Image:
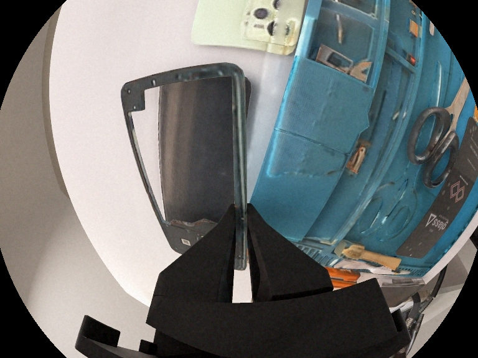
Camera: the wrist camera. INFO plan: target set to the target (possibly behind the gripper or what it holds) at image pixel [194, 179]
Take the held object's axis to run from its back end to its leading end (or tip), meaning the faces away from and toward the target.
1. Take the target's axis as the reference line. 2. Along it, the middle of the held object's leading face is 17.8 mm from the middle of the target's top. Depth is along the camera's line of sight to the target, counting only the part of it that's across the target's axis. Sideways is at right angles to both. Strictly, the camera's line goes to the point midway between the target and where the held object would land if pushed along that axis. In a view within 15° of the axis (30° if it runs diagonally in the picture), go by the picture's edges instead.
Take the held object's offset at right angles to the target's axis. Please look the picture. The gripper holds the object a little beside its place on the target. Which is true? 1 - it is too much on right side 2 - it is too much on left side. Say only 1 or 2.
1
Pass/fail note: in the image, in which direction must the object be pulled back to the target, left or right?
Left
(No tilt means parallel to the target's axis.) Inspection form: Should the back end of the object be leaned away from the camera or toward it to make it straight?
The back end should be leaned 4.8° toward the camera.
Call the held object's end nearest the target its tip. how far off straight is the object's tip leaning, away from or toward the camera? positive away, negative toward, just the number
-4.8°
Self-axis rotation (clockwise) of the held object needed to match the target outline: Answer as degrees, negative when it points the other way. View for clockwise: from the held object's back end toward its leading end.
9.6
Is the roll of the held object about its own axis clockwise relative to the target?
No
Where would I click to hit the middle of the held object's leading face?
(189, 196)
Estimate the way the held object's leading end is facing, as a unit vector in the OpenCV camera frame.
[0.28, -0.51, 0.81]
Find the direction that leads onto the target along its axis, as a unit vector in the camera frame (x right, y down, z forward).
[0.24, -0.45, 0.86]
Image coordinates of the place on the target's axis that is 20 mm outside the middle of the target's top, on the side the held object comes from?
(181, 192)
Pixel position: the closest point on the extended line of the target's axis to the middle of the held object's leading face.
(183, 191)
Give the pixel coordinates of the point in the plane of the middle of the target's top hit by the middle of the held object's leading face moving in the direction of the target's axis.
(199, 184)
